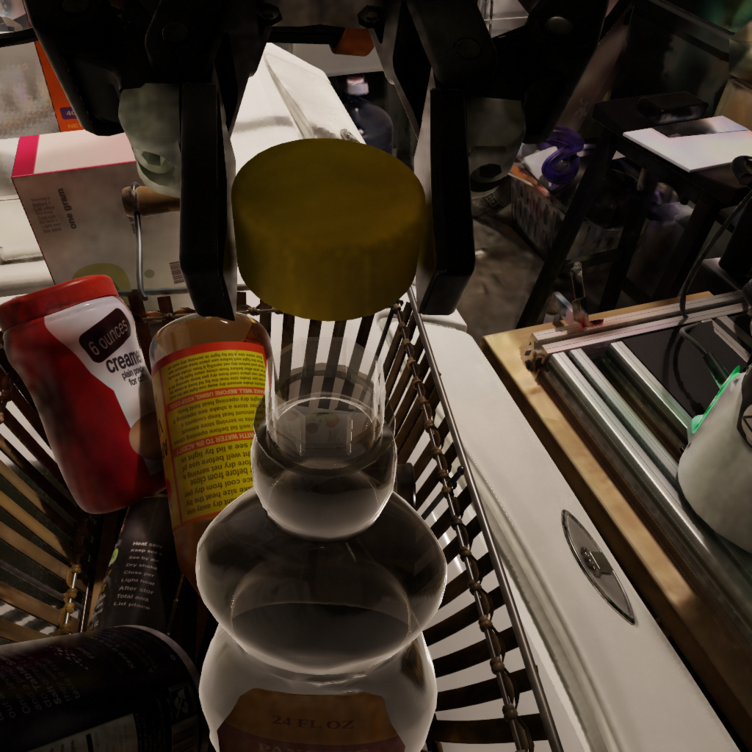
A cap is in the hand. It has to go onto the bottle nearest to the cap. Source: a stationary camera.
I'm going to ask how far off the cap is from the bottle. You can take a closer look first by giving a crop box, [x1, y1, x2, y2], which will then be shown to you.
[50, 120, 500, 570]
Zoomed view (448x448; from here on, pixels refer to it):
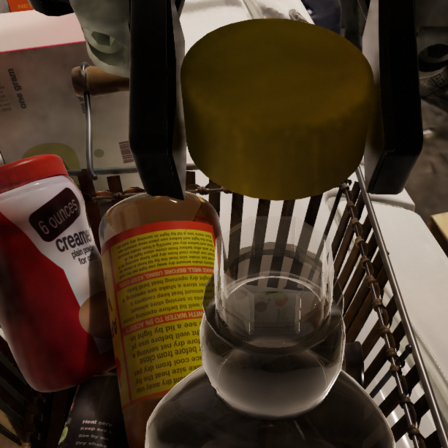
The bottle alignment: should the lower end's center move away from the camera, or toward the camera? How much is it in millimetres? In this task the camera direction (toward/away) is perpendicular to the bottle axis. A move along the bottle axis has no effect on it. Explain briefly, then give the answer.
Lower end at x=276, y=138, bottle at x=274, y=253
Gap along the axis ≈ 32.8 mm
Pushed straight on, it lands at x=276, y=258
Its miss has a component of 4.7 px toward the camera
Scale that way ≈ 3.04 px/mm
Offset = 4.7 / 3.04 = 1.5 mm
Answer: Away, 1.5 mm
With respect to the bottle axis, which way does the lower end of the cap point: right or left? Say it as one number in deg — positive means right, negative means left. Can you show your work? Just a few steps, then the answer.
Lower end at x=276, y=138
10 mm back along its center line: x=277, y=95
If it were straight, that would be at x=276, y=92
The difference has a component of 0.7 px right
At about 5.48 px/mm, that's 0.7 / 5.48 = 0.1 mm
Its back end leans asin(0.1 / 10) = 1° that way, so its lower end points left
Answer: -1
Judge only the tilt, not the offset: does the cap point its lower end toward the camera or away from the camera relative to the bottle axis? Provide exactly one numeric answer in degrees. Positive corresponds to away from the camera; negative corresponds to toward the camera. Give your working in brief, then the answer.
Lower end at x=276, y=138
10 mm back along its center line: x=277, y=95
If it were straight, that would be at x=276, y=92
The difference has a component of 2.9 px toward the camera
At about 2.84 px/mm, that's 2.9 / 2.84 = 1.0 mm
Its back end leans asin(1.0 / 10) = 6° that way, so its lower end points away from the camera
Answer: 6
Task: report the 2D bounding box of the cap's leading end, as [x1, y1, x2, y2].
[186, 85, 364, 201]
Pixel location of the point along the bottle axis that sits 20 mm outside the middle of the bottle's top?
x=274, y=185
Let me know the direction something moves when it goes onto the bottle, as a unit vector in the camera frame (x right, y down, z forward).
[-0.06, 0.72, 0.70]
